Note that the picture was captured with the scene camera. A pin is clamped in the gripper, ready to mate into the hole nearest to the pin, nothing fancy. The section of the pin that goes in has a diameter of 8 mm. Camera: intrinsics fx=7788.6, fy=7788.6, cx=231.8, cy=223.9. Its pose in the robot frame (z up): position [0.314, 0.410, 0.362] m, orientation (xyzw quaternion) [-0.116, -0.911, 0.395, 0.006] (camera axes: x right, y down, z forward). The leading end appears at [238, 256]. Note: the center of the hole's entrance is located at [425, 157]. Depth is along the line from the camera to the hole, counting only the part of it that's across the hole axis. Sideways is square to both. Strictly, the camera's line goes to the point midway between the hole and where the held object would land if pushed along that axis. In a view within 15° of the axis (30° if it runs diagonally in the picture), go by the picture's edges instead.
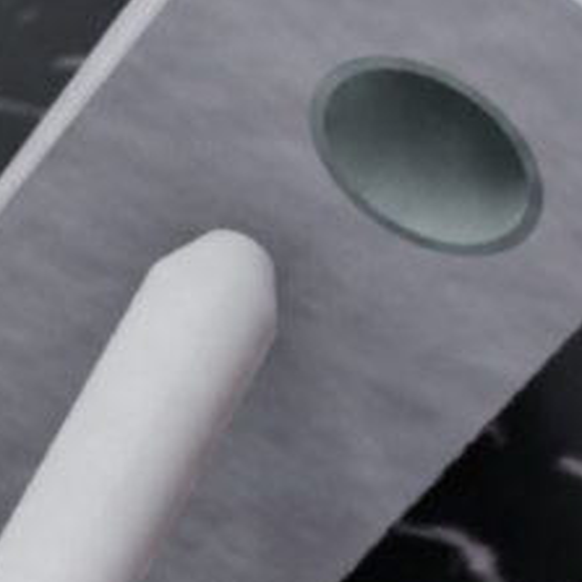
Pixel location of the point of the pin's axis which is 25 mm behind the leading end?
[65, 568]
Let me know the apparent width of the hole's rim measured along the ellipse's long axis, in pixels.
227 px
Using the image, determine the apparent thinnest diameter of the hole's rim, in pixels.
144 px
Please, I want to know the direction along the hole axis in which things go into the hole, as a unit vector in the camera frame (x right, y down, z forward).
[0.45, -0.64, 0.62]
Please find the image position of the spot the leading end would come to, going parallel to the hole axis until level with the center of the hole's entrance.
[288, 184]
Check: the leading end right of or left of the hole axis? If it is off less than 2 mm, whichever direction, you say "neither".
Left
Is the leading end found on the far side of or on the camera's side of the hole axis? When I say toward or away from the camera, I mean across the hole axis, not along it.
Far side
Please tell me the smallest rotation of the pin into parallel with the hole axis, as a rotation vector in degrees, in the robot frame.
[1, -1, -4]
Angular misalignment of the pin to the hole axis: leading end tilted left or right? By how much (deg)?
Left, 4.6°
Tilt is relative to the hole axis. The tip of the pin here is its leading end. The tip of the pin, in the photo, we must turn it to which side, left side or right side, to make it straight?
right
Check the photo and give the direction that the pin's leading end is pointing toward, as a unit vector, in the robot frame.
[-0.58, -0.82, 0.03]
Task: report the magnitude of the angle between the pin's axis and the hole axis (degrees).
4.6°
